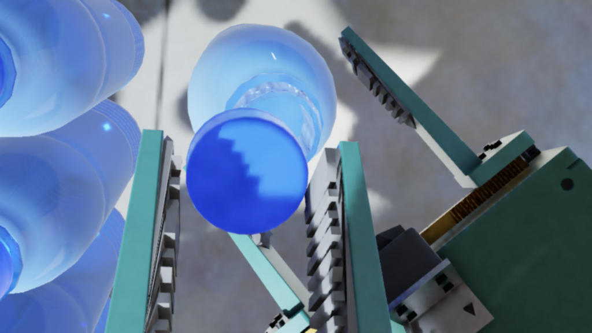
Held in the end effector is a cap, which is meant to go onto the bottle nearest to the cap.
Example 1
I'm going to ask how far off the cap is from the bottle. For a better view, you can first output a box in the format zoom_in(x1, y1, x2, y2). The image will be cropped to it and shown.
zoom_in(100, 10, 350, 260)
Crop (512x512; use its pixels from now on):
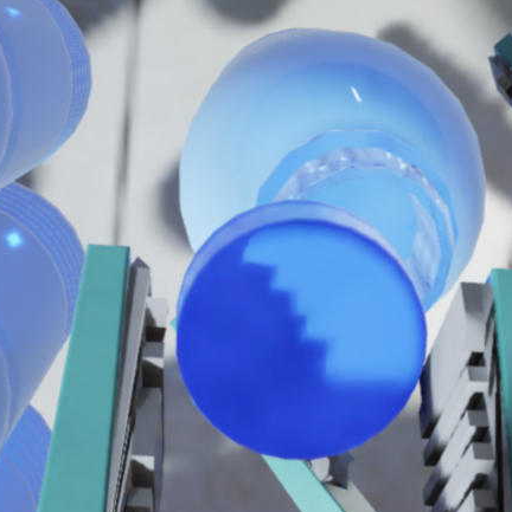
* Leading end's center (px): (297, 317)
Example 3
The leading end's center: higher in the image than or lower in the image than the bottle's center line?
Lower
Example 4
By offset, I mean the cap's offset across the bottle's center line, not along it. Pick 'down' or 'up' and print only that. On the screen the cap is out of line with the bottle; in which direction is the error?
down
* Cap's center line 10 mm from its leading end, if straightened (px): (301, 339)
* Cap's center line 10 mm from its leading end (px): (302, 338)
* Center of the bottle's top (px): (365, 254)
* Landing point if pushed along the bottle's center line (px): (293, 286)
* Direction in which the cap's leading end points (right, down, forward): [-0.15, -0.24, 0.96]
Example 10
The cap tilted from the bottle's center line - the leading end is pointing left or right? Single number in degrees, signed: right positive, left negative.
-1
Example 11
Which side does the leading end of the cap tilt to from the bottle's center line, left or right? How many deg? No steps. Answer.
Left, 1 deg
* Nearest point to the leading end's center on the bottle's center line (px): (377, 281)
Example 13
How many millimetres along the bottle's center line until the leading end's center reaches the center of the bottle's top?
Hard to tell when looking along the axis: about 14 to 30 mm. A look from the side would settle it.
